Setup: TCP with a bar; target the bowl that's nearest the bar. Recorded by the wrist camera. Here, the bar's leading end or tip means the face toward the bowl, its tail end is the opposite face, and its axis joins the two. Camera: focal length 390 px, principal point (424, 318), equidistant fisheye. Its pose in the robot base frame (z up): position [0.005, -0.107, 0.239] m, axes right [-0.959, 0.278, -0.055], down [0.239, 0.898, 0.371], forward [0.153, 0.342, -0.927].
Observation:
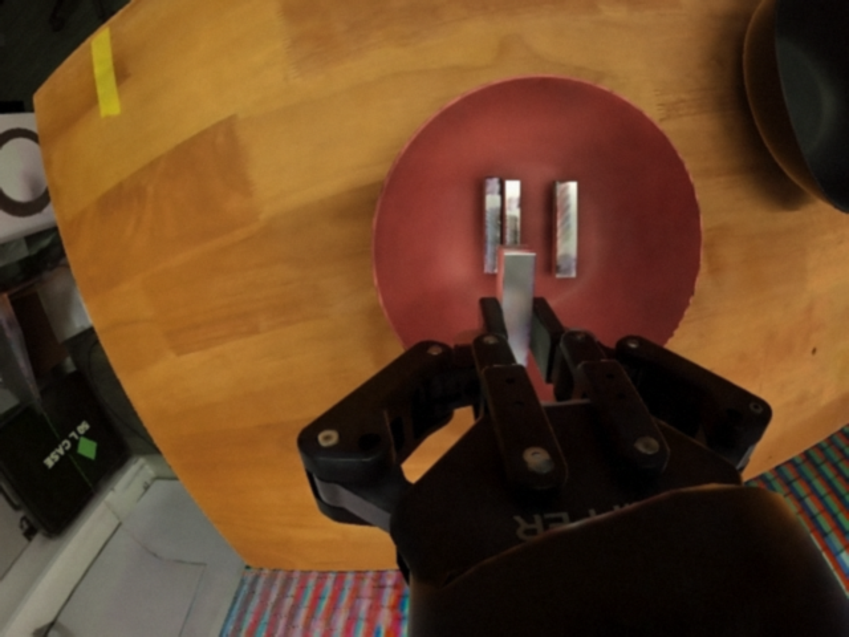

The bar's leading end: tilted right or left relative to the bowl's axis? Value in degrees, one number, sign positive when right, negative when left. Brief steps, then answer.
Leading end at (509, 308)
10 mm back along its center line: (513, 317)
If it were straight, that would be at (513, 316)
The difference has a component of 0.6 px right
At about 2.33 px/mm, that's 0.6 / 2.33 = 0.3 mm
Its tail end leans asin(0.3 / 10) = 2° that way, so its leading end points left
=> -2
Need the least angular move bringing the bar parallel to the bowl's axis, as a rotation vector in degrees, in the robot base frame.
[1, 1, 0]
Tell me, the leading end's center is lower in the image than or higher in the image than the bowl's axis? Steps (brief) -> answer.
Leading end at (509, 308), bowl at (554, 258)
Gap along the axis ≈ 11.9 mm
Pushed straight in, it lands at (505, 299)
Its miss has a component of 42.9 px down in the image
Scale that way ≈ 2.07 px/mm
Offset = 42.9 / 2.07 = 20.7 mm
=> lower
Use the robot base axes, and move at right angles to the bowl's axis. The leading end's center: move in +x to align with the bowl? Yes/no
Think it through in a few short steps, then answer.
Move right ≈ 21.8 mm, along [-0.96, 0.28, 0.00]
Move down in the image ≈ -20.8 mm, along [0.28, 0.96, 0.00]
x: 21.8 × -0.96 + -20.8 × 0.28 = -26.8 mm
=> no
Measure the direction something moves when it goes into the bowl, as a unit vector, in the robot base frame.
[0.00, 0.00, -1.00]
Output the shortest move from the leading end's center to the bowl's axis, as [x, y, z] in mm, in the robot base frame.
[-26.7, -13.9, 0.0]
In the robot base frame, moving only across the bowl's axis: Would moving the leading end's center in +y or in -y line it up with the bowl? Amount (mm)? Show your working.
Move right ≈ 21.8 mm, along [-0.96, 0.28, 0.00]
Move down in the image ≈ -20.8 mm, along [0.28, 0.96, 0.00]
y: 21.8 × 0.28 + -20.8 × 0.96 = -13.9 mm
=> -y, 13.9 mm
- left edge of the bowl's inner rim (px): (373, 254)
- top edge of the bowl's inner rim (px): (561, 78)
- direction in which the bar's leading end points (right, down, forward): [0.03, -0.38, 0.93]
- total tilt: 2°
